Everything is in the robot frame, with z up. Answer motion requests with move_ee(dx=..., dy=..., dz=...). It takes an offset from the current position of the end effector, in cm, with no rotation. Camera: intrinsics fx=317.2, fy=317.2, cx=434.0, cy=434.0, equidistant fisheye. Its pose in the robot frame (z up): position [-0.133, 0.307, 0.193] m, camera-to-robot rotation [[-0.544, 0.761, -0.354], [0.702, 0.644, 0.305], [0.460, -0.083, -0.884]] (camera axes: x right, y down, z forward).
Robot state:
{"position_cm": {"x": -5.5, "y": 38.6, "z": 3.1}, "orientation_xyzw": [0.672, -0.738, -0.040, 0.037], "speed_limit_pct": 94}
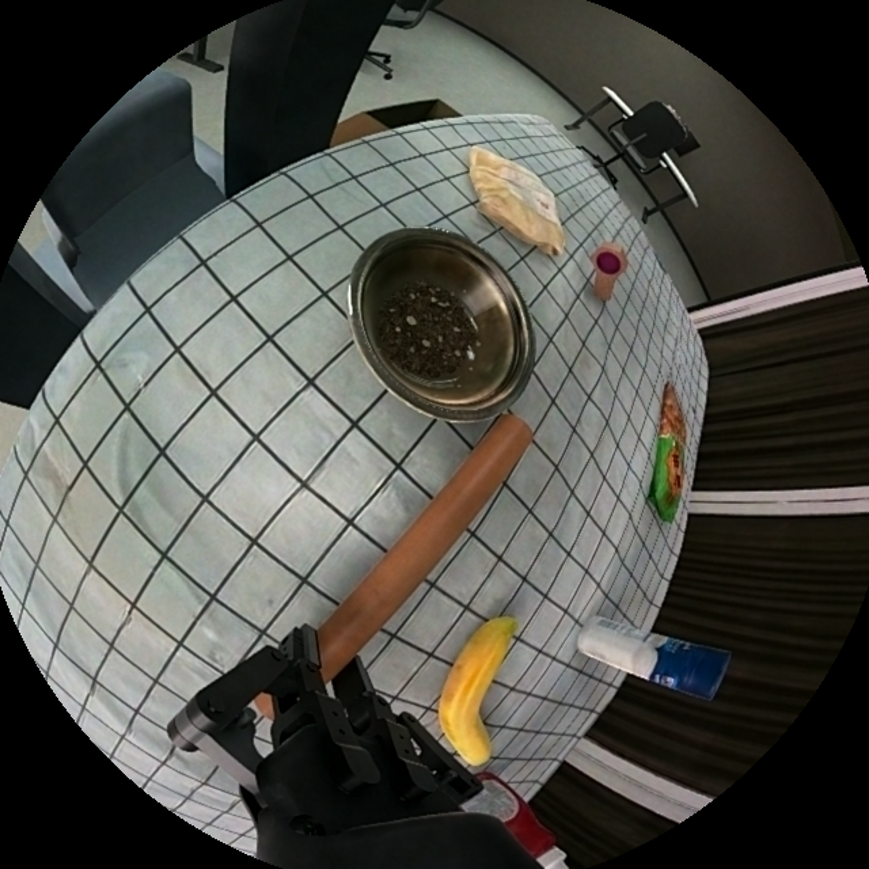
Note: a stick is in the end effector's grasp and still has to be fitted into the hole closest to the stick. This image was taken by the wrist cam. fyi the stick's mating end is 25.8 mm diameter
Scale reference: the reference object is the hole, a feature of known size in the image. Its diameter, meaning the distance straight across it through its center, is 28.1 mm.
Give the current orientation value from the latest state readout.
[0.672, -0.738, -0.040, 0.037]
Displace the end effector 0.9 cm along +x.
move_ee(dx=0.9, dy=0.0, dz=0.0)
